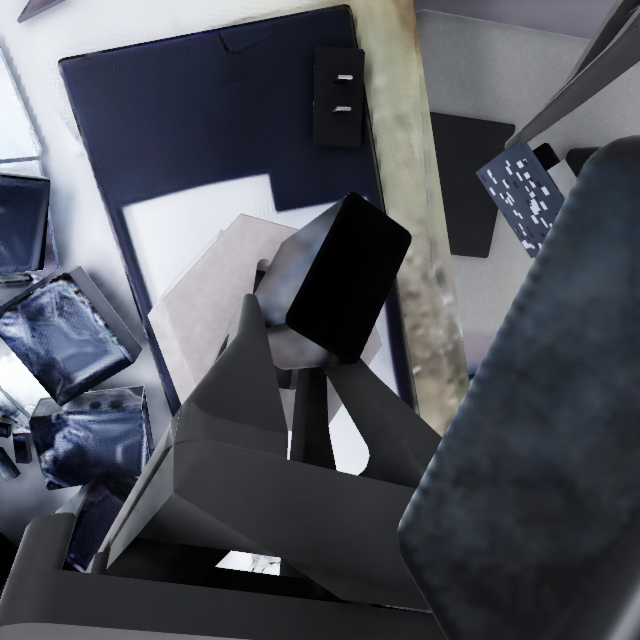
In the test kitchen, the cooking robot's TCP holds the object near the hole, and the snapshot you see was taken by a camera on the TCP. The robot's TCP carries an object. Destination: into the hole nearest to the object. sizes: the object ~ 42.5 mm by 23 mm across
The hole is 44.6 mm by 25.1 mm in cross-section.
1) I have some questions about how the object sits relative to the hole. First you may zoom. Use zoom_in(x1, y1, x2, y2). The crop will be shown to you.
zoom_in(100, 130, 420, 450)
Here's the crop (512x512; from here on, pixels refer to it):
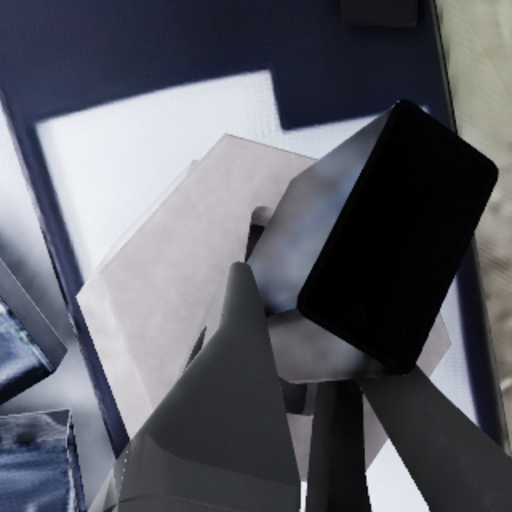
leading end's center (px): [295, 278]
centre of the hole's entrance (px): [291, 311]
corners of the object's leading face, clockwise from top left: [294, 172], [375, 226], [296, 387], [205, 336]
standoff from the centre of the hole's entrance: 1.7 mm
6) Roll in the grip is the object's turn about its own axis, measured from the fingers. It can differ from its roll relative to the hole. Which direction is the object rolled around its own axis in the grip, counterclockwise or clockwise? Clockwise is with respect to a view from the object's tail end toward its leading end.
clockwise
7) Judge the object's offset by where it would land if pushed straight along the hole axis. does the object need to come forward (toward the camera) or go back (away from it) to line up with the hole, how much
forward, 2.8 mm
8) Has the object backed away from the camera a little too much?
Yes
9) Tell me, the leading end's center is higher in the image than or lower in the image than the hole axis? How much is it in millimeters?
6.8 mm higher
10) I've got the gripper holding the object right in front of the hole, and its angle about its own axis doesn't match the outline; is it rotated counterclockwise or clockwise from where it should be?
It's rotated 19.3° clockwise from where it should be.
